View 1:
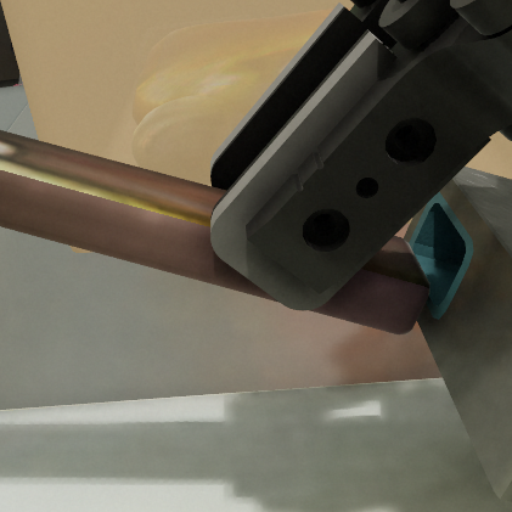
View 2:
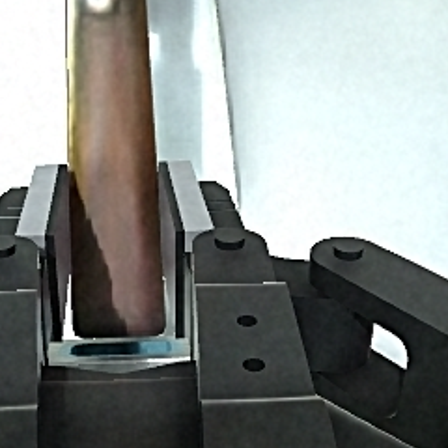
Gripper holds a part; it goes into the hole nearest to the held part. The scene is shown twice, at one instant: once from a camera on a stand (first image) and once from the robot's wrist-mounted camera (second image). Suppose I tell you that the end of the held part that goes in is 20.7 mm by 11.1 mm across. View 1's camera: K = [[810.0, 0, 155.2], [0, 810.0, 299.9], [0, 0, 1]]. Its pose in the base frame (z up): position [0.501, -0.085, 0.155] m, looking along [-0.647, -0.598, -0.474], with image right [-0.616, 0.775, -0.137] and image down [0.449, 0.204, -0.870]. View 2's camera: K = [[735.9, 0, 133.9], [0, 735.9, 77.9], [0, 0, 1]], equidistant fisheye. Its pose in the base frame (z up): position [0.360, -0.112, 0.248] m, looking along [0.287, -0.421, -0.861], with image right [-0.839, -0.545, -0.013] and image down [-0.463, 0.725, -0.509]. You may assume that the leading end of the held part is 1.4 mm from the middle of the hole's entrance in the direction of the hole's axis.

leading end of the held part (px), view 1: (411, 287)
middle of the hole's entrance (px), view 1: (436, 252)
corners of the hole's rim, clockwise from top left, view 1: (435, 197), (469, 248), (437, 312), (408, 255)
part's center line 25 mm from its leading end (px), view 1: (275, 250)
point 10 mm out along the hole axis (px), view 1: (381, 237)
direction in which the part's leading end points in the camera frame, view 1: [0.96, 0.25, 0.08]
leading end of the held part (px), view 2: (119, 335)
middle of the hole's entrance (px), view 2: (120, 348)
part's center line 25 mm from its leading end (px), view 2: (115, 224)
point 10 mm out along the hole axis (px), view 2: (118, 303)
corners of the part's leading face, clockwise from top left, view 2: (76, 331), (163, 328), (165, 338), (73, 341)
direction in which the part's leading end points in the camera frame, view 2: [0.04, 0.99, -0.13]
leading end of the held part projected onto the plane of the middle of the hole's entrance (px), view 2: (120, 341)
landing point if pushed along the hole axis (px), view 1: (419, 289)
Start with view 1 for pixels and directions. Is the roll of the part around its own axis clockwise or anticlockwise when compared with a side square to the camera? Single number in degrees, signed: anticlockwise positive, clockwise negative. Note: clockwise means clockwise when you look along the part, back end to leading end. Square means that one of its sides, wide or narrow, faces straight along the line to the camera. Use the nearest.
-22.7
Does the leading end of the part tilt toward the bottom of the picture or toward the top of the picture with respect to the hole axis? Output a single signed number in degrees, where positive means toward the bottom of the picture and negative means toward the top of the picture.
0.4
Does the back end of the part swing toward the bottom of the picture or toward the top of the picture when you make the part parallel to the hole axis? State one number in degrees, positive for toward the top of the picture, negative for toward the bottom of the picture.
-0.4
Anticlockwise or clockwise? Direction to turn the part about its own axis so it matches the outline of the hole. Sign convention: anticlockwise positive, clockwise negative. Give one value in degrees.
-0.5
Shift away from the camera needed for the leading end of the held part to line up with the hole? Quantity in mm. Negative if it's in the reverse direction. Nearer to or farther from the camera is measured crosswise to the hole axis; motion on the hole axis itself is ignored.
-2
